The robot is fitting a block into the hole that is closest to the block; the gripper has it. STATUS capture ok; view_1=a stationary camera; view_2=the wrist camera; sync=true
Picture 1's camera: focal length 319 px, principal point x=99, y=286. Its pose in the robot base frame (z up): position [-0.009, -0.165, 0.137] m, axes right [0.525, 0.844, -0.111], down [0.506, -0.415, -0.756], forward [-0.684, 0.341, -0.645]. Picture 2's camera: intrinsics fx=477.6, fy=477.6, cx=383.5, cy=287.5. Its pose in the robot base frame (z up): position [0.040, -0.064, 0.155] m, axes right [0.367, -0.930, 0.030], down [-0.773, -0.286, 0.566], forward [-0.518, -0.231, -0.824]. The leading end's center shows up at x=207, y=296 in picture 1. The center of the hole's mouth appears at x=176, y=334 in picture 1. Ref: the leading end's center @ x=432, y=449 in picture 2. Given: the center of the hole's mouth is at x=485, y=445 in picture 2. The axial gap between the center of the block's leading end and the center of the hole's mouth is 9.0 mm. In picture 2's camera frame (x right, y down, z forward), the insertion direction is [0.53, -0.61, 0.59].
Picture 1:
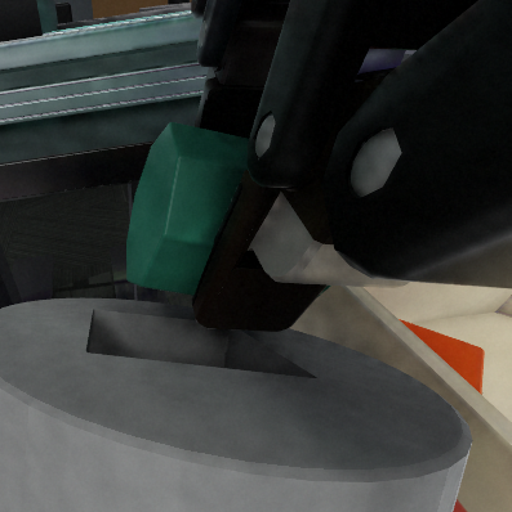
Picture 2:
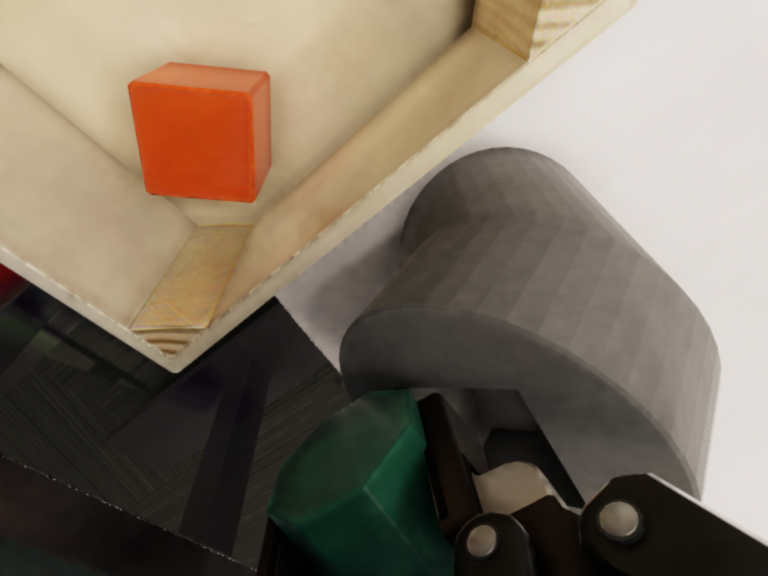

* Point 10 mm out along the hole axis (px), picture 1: x=182, y=293
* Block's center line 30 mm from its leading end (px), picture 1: x=230, y=178
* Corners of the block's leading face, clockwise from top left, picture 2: x=367, y=390, x=411, y=387, x=501, y=511, x=449, y=499
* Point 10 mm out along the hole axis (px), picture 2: x=469, y=478
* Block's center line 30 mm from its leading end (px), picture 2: x=357, y=555
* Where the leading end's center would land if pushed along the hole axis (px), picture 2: x=448, y=421
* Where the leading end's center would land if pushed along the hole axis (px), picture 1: x=202, y=330
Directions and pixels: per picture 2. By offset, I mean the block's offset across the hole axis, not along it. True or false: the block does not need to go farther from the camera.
False
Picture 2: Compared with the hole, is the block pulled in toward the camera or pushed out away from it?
Pulled in
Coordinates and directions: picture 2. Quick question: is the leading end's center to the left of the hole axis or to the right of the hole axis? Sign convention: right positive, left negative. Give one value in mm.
-11
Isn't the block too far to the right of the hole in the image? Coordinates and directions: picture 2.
No
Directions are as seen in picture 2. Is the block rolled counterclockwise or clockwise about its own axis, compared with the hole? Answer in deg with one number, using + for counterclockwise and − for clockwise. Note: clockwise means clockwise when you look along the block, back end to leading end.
7
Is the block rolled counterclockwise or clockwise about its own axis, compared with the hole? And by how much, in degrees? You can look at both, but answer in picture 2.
Counterclockwise, 7 degrees
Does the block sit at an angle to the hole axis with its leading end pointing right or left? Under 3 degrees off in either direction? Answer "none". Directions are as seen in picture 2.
Right
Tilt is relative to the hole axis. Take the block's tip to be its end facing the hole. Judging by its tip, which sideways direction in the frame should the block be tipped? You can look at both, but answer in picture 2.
Left
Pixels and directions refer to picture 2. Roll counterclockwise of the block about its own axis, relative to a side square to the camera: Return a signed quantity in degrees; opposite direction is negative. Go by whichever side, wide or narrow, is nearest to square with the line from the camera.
-34
